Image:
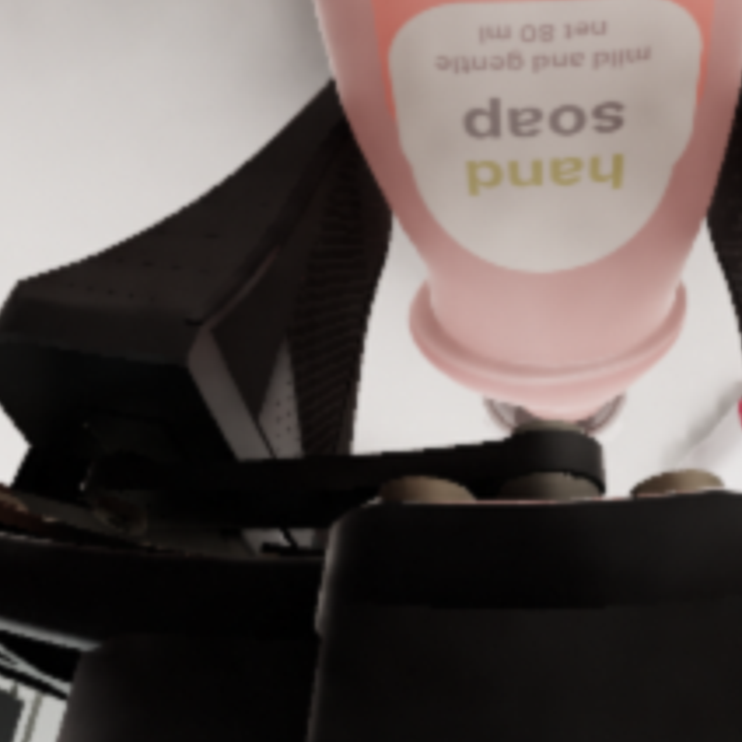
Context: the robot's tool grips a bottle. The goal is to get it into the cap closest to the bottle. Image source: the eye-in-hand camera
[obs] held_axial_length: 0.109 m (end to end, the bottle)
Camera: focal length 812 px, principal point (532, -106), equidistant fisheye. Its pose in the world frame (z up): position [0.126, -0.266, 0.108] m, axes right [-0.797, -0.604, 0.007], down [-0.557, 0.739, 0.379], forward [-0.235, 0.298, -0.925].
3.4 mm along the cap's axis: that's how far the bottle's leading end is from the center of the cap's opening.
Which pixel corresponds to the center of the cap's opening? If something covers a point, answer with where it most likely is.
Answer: (554, 385)
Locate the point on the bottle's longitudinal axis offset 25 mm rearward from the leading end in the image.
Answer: (563, 303)
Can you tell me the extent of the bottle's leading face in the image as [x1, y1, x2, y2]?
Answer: [512, 342, 612, 421]
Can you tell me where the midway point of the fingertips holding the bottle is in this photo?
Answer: (543, 106)
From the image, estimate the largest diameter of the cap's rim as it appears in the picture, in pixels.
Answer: 125
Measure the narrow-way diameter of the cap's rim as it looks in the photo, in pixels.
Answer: 98
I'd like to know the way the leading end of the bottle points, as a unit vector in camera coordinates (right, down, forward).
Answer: [0.02, 0.92, 0.38]
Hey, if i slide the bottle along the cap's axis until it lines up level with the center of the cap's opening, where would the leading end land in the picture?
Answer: (562, 390)
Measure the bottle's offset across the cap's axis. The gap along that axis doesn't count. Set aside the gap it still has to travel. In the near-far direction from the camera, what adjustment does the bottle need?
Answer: Move it farther from the camera.
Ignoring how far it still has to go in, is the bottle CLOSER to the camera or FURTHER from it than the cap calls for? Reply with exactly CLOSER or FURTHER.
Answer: CLOSER
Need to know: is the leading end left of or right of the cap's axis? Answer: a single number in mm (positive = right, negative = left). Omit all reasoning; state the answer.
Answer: 1.6
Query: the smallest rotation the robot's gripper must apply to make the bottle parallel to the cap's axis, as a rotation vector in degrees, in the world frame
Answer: [1, 1, 0]
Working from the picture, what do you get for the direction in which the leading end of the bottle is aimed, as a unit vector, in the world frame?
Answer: [-0.62, 0.78, 0.00]
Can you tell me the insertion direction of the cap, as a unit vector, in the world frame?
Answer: [-0.62, 0.78, 0.01]
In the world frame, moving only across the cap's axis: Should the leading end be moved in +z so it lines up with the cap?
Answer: no
